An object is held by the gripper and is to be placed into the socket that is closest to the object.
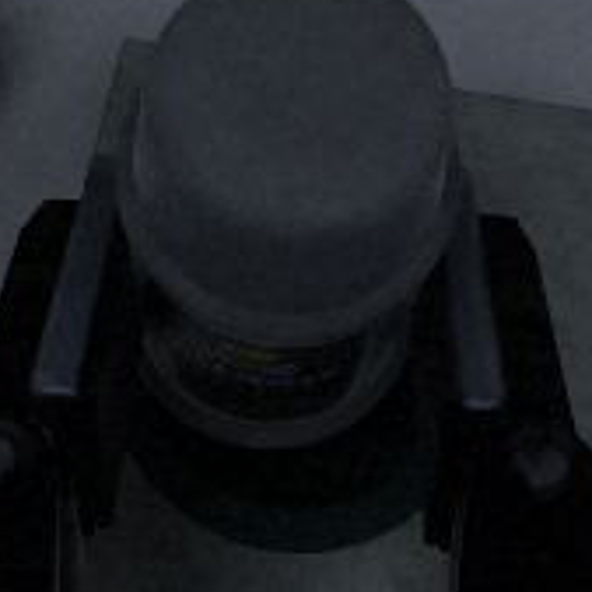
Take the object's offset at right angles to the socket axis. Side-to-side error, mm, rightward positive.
-5.2 mm

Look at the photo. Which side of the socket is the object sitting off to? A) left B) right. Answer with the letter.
A

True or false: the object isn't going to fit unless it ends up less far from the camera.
True
